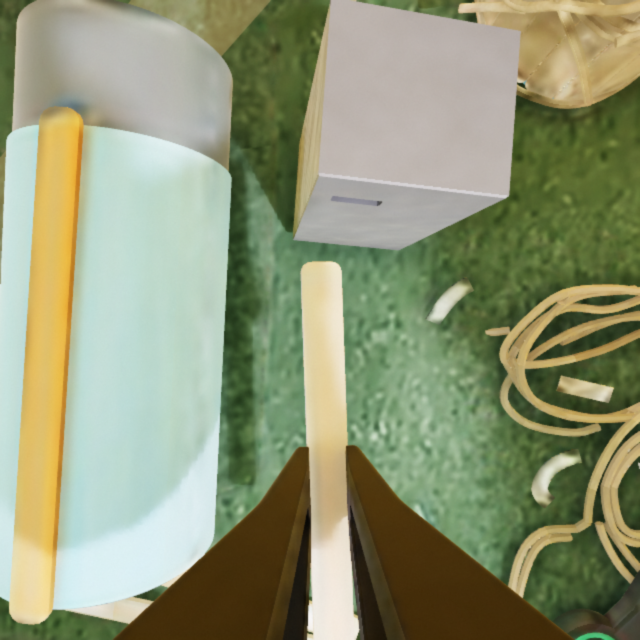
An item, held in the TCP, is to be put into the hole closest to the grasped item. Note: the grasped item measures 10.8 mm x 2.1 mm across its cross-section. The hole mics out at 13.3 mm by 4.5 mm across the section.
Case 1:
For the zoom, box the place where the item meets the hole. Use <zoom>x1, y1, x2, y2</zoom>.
<zoom>210, 180, 460, 430</zoom>
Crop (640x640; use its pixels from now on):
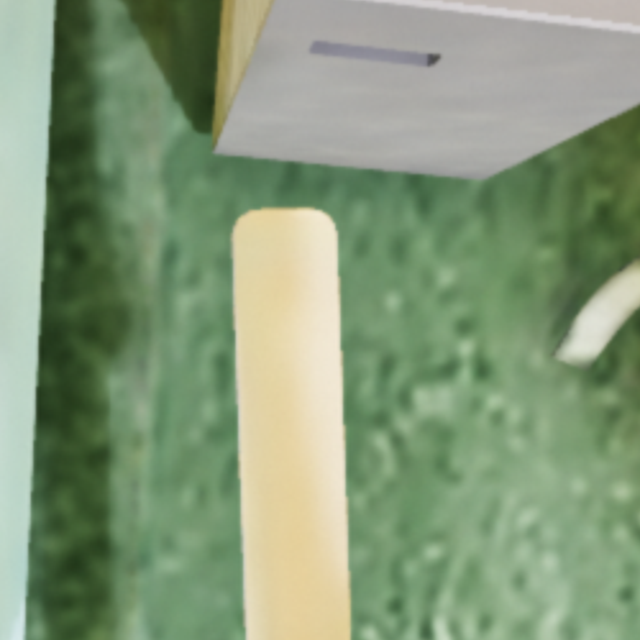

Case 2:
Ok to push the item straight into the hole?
Not yet. Tilt the item's back end 6° left, pivoting on its leading end. Shift the item 8.2 mm right and 2.3 mm towards the camera. Then guide it straight in.

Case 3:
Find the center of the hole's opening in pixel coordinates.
(374, 54)

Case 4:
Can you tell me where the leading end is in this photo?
(283, 210)

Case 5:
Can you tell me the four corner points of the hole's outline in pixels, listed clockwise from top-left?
(313, 40), (443, 55), (431, 67), (306, 53)

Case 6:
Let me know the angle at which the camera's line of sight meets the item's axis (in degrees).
82°

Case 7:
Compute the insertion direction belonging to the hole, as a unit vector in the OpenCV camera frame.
[0.07, -1.00, 0.00]

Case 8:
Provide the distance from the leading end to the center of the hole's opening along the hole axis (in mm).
16.1 mm

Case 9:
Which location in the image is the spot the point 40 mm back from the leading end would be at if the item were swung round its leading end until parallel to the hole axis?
(255, 594)

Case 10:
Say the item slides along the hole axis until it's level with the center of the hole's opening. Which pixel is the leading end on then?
(294, 55)

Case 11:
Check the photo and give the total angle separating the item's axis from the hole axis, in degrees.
6°
